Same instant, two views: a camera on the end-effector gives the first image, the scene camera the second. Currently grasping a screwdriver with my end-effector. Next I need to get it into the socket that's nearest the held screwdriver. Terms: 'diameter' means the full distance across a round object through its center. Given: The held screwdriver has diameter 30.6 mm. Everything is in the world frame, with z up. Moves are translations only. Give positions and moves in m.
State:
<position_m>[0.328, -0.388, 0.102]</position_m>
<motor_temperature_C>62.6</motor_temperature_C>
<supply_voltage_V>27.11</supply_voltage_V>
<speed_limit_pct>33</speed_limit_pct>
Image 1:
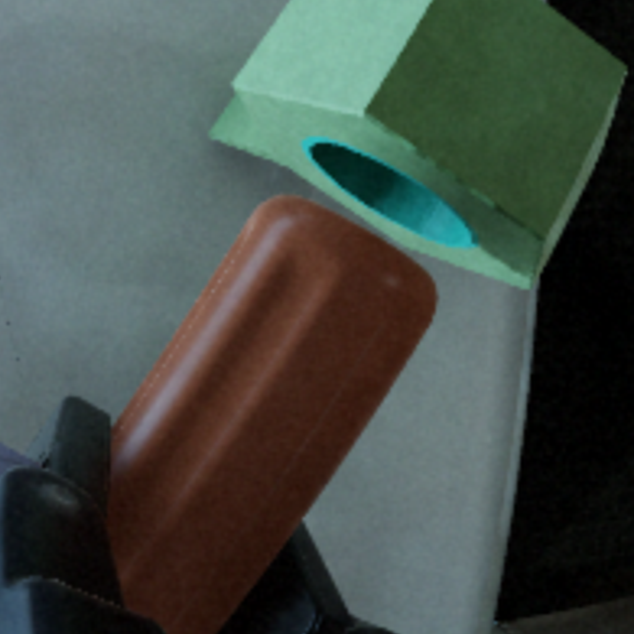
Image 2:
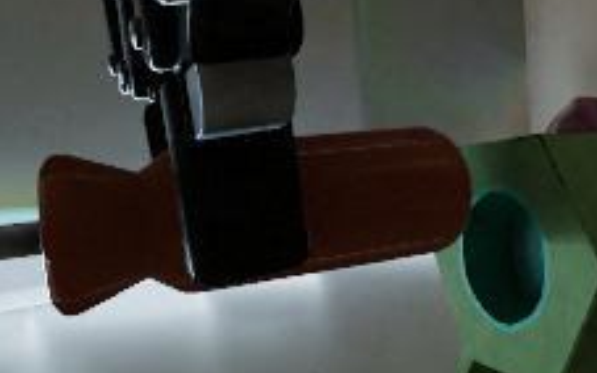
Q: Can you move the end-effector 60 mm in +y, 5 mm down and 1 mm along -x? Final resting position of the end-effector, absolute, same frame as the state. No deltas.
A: [0.327, -0.328, 0.097]
